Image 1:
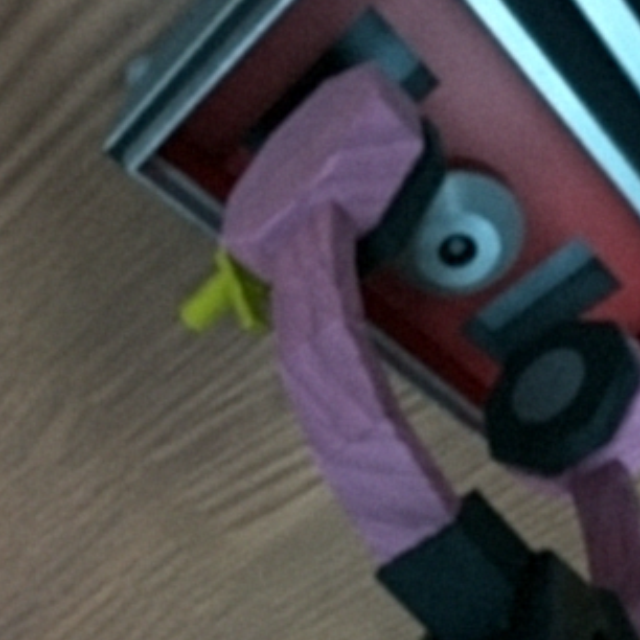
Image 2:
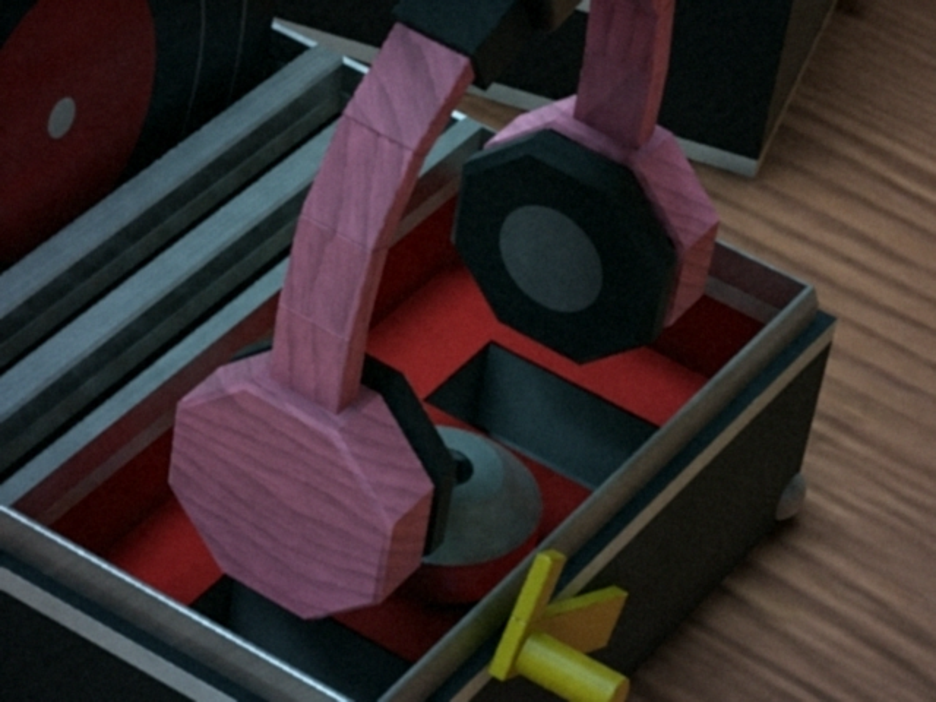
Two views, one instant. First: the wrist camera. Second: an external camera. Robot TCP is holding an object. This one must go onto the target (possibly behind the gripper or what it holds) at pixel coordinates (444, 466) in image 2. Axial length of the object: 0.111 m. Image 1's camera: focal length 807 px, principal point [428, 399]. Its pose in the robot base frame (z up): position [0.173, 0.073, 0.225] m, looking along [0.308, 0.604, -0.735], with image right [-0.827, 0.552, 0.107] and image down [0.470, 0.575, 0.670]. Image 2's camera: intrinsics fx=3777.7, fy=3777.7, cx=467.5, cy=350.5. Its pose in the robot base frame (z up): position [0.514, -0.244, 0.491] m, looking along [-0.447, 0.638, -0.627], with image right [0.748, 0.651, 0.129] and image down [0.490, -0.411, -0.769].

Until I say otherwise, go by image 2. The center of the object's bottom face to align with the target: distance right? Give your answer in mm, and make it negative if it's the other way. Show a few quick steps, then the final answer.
Leading end at [437, 437], target at [444, 466]
Gap along the axis ≈ 8.5 mm
Pushed straight on, it lands at [432, 472]
Its miss has a component of 11.0 px left
Scale that way ≈ 5.51 px/mm
Offset = 11.0 / 5.51 = 2.0 mm
Answer: 2.0
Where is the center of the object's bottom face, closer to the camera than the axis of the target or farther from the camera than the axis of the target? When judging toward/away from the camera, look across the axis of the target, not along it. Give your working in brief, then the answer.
Image 2: leading end at [437, 437], target at [444, 466]
Image 1: leading end at [457, 260], target at [458, 251]
Let g be the gap along the axis, d the offset away from image 2's camera, and s the offset to the right in image 2
s ≈ -2.0 mm
In image 2 it looks 5.1 mm out along the axis: 0.76 g + 0.65 d = 5.1
In image 1 it looks -0.6 mm across the axis (right is positive): 0.82 d - 0.57 s = -0.6
Solving: g = 8.5 mm, d = -2.1 mm
Answer: Closer
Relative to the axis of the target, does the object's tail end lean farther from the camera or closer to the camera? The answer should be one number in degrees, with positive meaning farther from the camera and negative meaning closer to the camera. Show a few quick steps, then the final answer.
If it were straight, the object would be seen about 50° from end-on
It's seen about 48° from end-on
Its tail end leans 50 - 48 = 2° closer to the camera, so its leading end points farther from the camera
Answer: -2
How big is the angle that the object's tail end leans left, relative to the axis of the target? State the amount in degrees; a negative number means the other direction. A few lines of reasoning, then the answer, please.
Leading end at [437, 437]
50 mm back along its center line: [474, 223]
If it were straight, that would be at [473, 217]
The difference has a component of 2.1 px right
At about 5.83 px/mm, that's 2.1 / 5.83 = 0.4 mm
Its tail end leans asin(0.4 / 50) = 0° that way
Answer: 0
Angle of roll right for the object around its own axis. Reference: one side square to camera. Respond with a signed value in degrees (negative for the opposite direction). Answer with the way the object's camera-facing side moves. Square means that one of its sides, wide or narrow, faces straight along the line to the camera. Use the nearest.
-27
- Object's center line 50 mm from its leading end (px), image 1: [481, 390]
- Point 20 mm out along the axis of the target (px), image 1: [468, 294]
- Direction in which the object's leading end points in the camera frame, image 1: [-0.07, -0.67, 0.74]
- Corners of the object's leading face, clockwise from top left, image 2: [212, 569], [548, 267], [642, 316], [312, 628]
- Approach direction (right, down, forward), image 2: [-0.13, 0.77, 0.63]
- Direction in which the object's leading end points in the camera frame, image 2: [-0.13, 0.75, 0.65]
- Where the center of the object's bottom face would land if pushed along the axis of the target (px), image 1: [453, 242]
